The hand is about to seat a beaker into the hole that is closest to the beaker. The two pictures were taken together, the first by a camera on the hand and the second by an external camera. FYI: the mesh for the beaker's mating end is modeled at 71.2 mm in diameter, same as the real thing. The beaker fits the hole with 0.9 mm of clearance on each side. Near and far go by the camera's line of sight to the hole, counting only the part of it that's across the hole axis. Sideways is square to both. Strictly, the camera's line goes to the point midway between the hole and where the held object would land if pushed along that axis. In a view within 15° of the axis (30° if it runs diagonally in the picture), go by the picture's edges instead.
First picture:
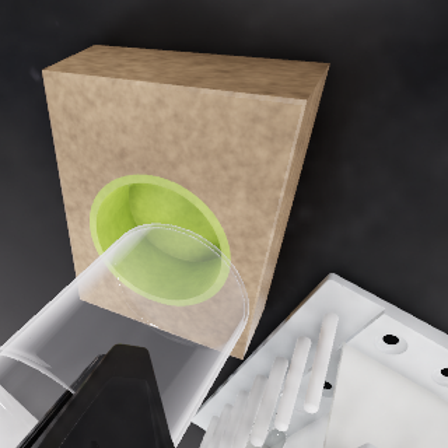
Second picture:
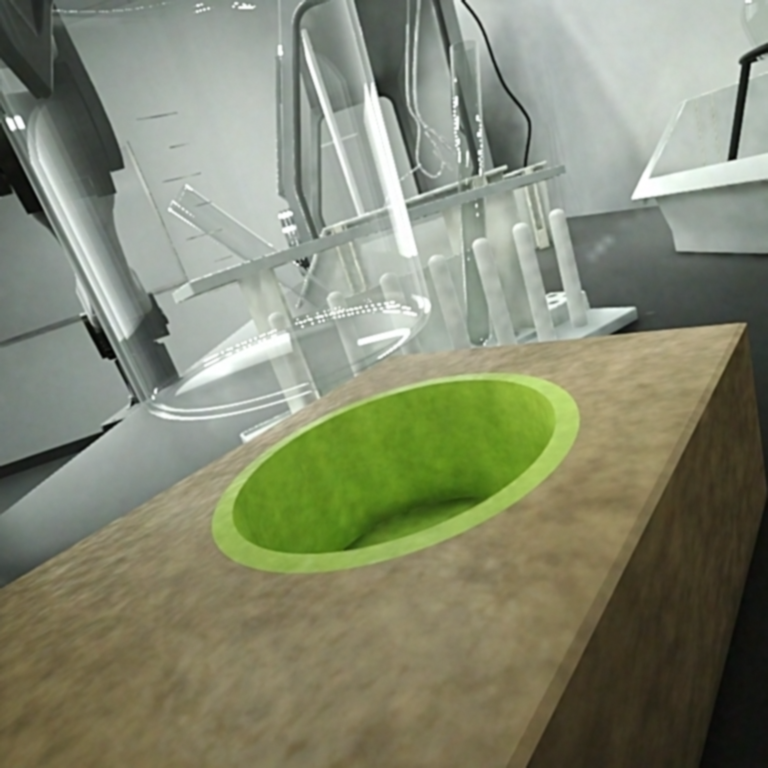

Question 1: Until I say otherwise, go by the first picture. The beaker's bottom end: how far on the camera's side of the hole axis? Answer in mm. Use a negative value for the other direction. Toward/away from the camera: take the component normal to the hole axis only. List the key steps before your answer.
The first picture: leading end at (177, 287), hole at (154, 246)
The second picture: leading end at (293, 355), hole at (388, 445)
Let g be the gap along the axis, d the offset away from the first picture's camera, and s the offset to the right in the first picture
s ≈ 21.0 mm
In the first picture it looks 8.4 mm out along the axis: 0.7 g + 0.72 d - 0.05 s = 8.4
In the second picture it looks -14.7 mm across the axis (right is positive): 0.97 d - 0.26 s = -14.7
Solving: g = 23.3 mm, d = -9.5 mm
Final answer: 9.5

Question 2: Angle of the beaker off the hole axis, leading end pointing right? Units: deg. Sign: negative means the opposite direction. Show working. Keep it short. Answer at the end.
Leading end at (177, 287)
30 mm back along its center line: (145, 327)
If it were straight, that would be at (149, 330)
The difference has a component of 5.0 px left
At about 2.33 px/mm, that's 5.0 / 2.33 = 2.1 mm
Its back end leans asin(2.1 / 30) = 4° that way, so its leading end points right
Final answer: 4
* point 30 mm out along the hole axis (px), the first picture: (128, 280)
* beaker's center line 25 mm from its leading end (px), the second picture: (257, 255)
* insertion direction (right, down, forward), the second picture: [0.31, 0.91, 0.27]
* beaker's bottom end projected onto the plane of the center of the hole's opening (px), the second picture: (326, 439)
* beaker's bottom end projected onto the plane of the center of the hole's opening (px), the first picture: (195, 259)

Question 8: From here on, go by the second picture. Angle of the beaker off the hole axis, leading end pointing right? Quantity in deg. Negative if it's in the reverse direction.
-1

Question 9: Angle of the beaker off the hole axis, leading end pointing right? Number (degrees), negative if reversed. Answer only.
-1
